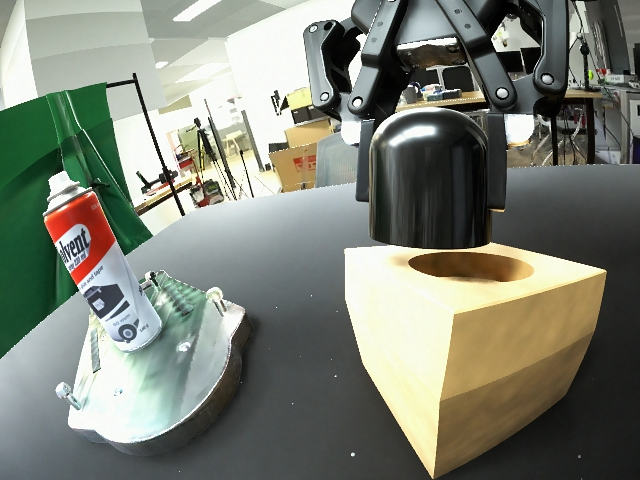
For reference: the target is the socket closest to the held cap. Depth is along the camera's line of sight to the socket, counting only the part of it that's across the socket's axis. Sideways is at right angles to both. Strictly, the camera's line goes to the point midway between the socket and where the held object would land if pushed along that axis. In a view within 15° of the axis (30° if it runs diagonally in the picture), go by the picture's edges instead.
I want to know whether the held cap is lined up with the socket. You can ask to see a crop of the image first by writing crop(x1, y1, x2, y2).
crop(220, 0, 610, 390)
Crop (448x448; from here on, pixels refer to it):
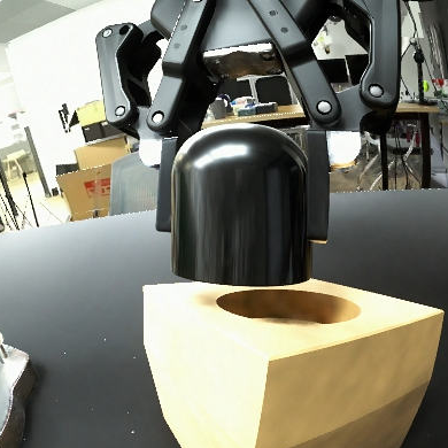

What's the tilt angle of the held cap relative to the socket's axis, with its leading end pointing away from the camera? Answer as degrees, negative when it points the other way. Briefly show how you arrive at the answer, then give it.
If it were straight, the held cap would be seen about 82° from end-on
It's seen about 80° from end-on
Its tail end leans 82 - 80 = 2° towards the camera, so its leading end points away from the camera
Final answer: 2

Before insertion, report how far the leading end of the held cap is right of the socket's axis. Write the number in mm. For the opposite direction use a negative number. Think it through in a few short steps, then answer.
Leading end at (241, 271), socket at (289, 303)
Gap along the axis ≈ 10.9 mm
Pushed straight in, it lands at (239, 300)
Its miss has a component of 49.3 px left
Scale that way ≈ 2.63 px/mm
Offset = 49.3 / 2.63 = 18.7 mm
Final answer: -18.7
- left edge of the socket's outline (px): (216, 299)
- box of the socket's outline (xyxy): [216, 289, 361, 324]
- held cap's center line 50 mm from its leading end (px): (240, 135)
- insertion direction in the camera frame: [0.02, 0.99, 0.15]
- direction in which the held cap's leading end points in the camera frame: [0.02, 0.98, 0.19]
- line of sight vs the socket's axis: 77°
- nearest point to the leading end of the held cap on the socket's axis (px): (290, 273)
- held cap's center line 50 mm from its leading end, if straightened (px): (238, 136)
